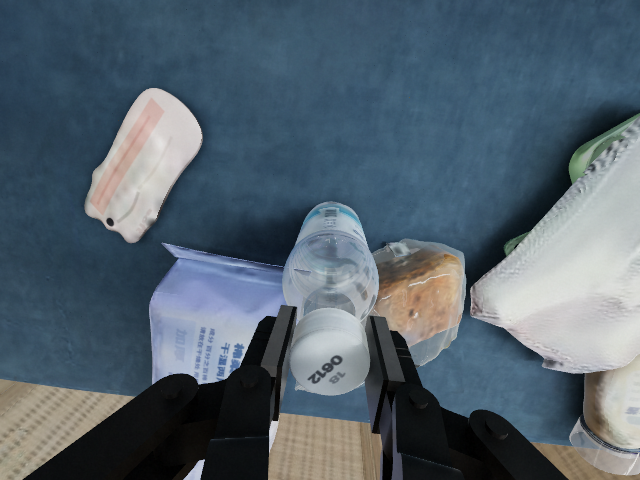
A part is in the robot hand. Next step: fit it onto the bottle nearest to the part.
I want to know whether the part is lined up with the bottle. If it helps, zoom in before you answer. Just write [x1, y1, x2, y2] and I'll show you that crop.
[250, 270, 370, 390]
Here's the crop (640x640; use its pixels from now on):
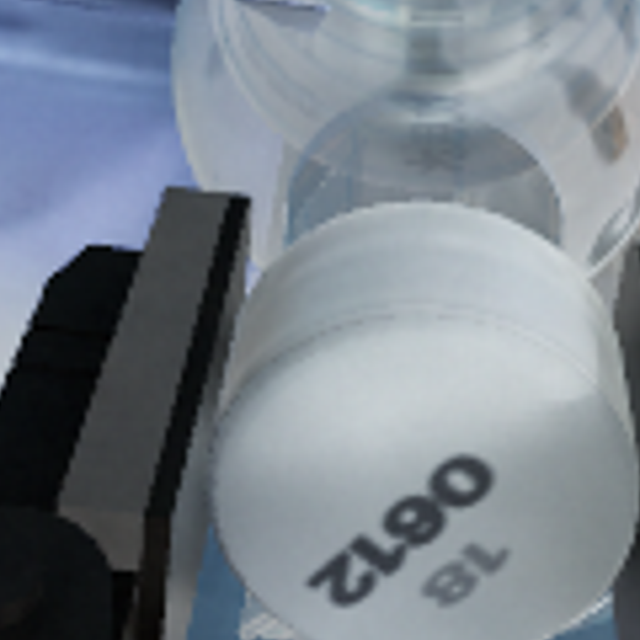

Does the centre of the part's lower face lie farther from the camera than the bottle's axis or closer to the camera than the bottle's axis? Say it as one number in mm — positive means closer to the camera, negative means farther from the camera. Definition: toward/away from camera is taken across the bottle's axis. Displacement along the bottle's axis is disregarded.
2
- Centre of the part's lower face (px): (423, 362)
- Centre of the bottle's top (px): (420, 316)
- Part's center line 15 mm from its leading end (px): (421, 499)
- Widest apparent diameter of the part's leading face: 386 px
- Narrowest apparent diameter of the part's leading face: 323 px
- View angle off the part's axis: 37 degrees
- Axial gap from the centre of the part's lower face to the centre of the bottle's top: 9 mm
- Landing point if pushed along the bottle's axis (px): (425, 293)
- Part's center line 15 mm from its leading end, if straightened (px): (420, 500)
